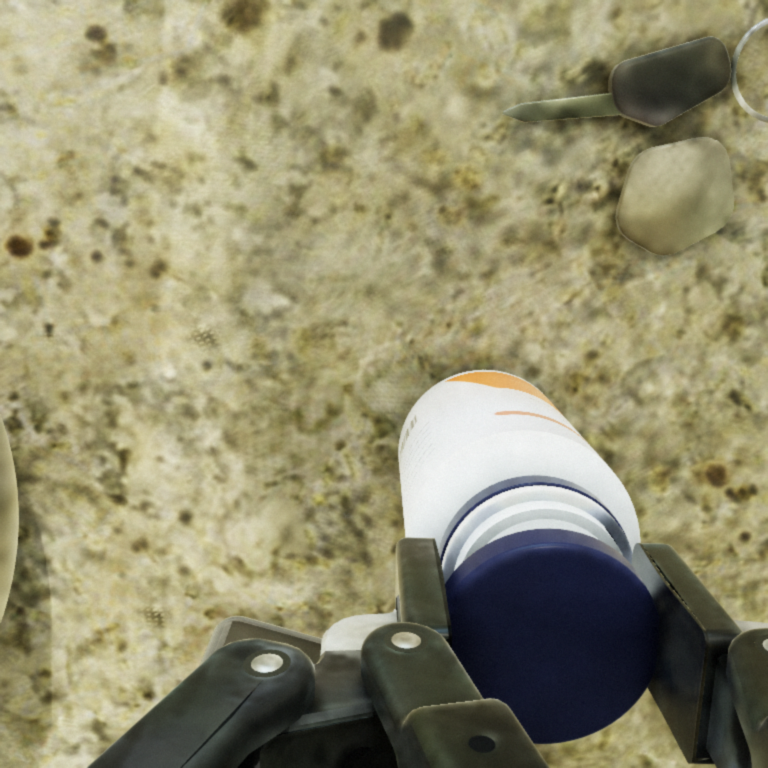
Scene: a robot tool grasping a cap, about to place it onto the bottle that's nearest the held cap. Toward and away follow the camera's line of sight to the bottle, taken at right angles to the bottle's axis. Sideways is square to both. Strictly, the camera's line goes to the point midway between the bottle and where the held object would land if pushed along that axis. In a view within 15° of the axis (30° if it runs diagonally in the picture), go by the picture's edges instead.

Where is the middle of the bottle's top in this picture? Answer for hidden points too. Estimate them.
(542, 592)
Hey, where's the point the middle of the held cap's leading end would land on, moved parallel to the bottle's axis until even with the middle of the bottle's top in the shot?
(529, 597)
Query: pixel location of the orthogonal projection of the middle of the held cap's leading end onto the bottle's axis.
(556, 623)
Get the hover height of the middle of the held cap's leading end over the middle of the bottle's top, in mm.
13.0
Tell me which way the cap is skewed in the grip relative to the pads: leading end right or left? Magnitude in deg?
0°
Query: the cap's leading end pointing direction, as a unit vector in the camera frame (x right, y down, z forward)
[-0.01, -0.27, 0.96]
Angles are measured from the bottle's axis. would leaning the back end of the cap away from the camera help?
no
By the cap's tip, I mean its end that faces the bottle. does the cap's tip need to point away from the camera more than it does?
yes
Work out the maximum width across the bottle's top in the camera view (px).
176
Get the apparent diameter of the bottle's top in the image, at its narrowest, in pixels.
162
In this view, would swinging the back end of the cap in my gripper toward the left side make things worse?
Yes
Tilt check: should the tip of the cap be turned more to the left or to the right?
left
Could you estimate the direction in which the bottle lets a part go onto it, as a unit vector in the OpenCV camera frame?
[-0.01, -0.19, 0.98]
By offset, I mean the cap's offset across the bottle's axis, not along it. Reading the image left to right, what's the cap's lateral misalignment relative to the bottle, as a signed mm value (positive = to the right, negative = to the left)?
-2.8 mm
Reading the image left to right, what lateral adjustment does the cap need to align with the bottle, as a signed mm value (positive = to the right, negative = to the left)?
+2.8 mm
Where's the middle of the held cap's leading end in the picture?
(541, 628)
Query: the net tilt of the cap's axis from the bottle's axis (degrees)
5
